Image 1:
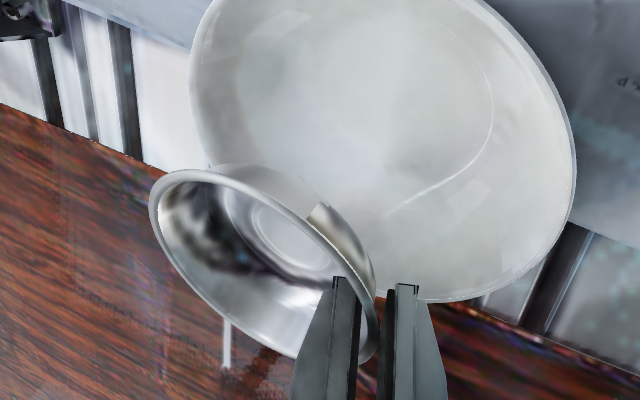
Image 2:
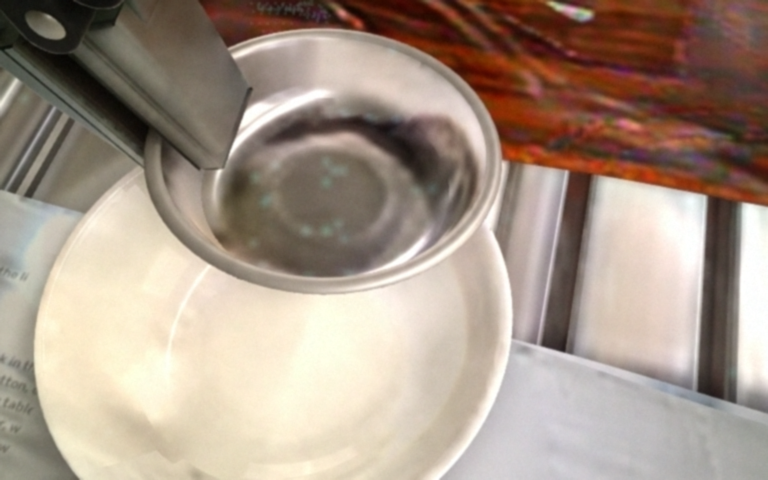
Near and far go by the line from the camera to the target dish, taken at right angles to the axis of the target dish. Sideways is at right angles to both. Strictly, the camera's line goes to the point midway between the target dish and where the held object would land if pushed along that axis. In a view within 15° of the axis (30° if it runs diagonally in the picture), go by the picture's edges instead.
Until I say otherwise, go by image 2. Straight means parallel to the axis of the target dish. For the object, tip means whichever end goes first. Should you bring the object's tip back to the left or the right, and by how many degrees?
The right, 7°

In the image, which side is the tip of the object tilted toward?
Left

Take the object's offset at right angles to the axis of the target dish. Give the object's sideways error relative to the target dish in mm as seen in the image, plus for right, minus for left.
+16.9 mm

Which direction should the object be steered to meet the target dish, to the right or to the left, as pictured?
It should be steered to the left.

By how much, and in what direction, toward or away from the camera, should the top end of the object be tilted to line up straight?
6° toward the camera

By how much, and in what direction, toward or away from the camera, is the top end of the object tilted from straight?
6° away from the camera

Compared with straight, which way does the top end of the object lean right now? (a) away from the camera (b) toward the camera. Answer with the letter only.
a

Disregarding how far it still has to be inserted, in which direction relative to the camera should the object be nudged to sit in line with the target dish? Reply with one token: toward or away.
toward
